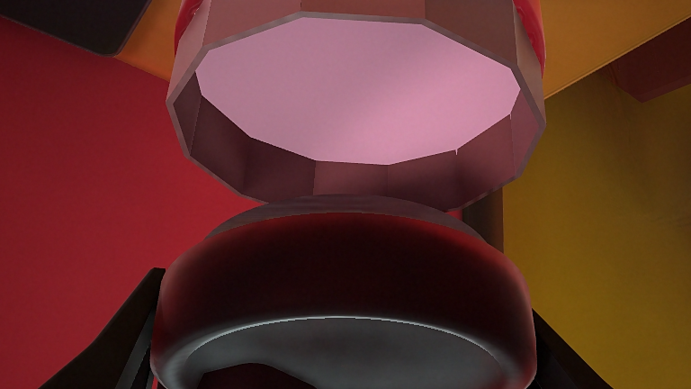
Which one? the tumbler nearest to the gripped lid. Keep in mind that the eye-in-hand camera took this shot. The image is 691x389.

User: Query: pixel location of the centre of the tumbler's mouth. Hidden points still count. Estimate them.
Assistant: (354, 140)
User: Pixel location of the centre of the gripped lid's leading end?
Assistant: (344, 276)
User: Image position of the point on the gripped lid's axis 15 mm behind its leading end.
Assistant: (343, 335)
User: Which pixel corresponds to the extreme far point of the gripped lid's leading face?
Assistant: (342, 334)
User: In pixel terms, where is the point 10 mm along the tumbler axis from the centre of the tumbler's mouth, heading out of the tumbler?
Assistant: (352, 182)
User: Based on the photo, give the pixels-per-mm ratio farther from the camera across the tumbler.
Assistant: 2.6
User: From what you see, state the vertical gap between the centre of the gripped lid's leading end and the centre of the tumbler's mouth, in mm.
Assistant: 17.4
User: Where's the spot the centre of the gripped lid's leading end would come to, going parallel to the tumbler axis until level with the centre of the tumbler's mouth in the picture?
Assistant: (348, 212)
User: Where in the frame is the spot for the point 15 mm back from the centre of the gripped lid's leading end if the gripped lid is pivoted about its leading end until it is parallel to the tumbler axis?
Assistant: (341, 337)
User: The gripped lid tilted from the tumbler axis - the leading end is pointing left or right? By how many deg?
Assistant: 1 deg left
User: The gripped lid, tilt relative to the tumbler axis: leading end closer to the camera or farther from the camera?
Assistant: Farther
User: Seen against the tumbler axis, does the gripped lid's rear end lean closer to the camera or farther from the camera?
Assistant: Closer
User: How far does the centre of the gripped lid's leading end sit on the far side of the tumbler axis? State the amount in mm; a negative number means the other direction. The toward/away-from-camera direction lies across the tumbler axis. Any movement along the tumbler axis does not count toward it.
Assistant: +33.3
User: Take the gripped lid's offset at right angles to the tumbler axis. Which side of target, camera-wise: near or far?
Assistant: Far.
